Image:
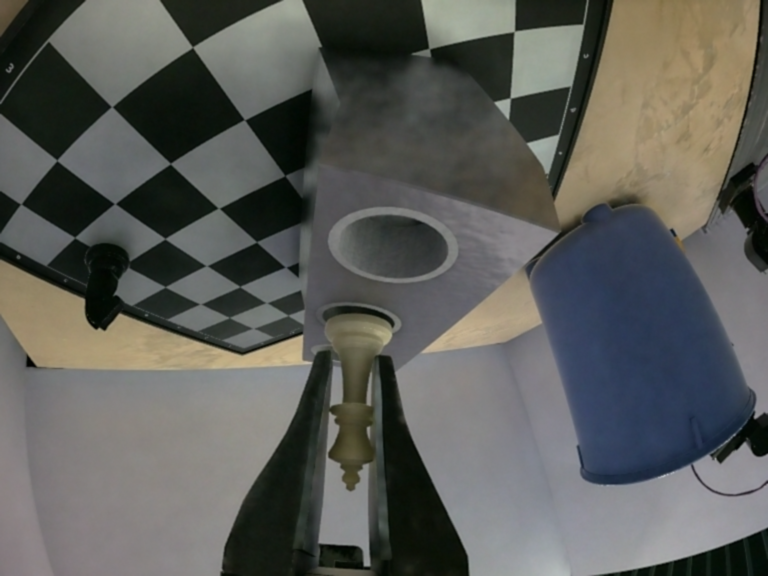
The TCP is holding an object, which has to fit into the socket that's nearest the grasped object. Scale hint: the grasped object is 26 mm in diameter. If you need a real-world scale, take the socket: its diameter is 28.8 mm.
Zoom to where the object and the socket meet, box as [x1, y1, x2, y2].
[210, 270, 480, 540]
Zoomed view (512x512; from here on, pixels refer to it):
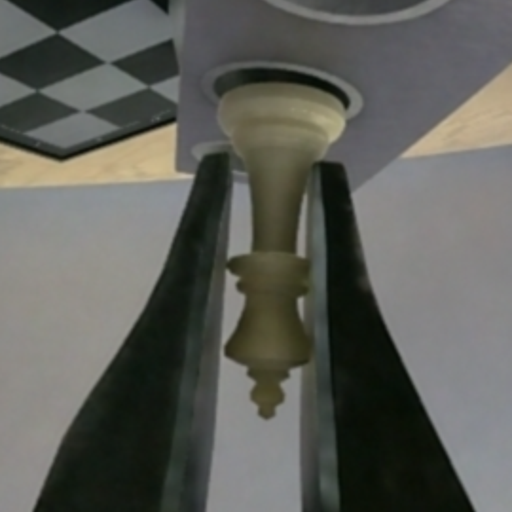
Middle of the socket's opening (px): (281, 97)
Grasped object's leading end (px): (281, 108)
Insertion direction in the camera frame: [0.09, -0.88, 0.47]
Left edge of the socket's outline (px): (212, 87)
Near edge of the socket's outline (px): (285, 68)
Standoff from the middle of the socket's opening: 3 mm
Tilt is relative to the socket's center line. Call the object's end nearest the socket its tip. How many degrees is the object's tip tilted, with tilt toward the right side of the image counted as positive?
-4°
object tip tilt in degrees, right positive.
-4
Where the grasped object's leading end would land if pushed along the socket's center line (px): (283, 96)
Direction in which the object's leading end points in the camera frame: [0.02, -0.87, 0.49]
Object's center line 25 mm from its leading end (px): (275, 228)
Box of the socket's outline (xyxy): [212, 67, 350, 121]
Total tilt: 4°
